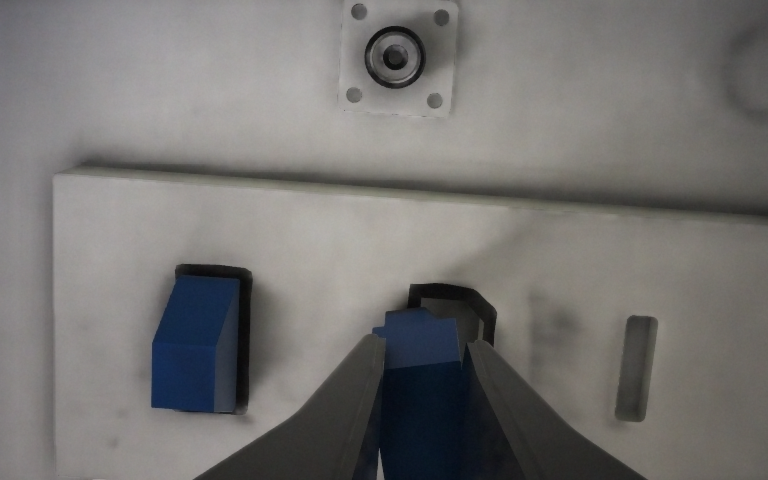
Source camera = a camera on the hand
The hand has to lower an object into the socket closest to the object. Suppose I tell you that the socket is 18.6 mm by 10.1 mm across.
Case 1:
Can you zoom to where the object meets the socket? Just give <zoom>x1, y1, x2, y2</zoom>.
<zoom>310, 240, 550, 480</zoom>
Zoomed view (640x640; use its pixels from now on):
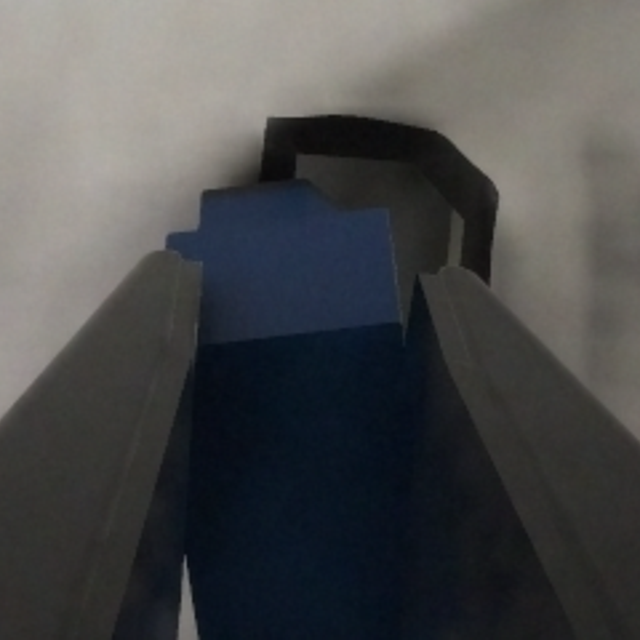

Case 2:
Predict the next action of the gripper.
Swing the object's back end 4° towards the camera, pivoting on its leading end. Twist it 12° clockwise, as seen from its back end. Shift the object 4.0 mm right. Then slide it straight in.

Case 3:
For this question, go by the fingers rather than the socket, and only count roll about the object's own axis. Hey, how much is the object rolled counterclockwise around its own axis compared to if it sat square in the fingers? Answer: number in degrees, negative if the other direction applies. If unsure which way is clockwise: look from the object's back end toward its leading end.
11

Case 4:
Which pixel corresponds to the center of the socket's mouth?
(370, 313)

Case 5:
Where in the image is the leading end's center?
(301, 323)

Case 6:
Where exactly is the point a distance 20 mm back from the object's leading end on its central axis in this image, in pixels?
(304, 487)

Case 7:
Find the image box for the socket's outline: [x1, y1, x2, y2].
[274, 153, 463, 464]

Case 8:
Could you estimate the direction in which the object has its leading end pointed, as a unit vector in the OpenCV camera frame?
[0.03, -0.27, 0.96]

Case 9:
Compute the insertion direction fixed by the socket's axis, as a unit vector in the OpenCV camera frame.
[0.03, -0.21, 0.98]

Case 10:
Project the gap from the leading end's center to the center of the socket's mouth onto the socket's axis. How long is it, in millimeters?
1.9 mm

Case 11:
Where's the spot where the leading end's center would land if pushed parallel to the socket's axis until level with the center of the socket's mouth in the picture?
(300, 312)

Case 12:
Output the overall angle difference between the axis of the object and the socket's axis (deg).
4°
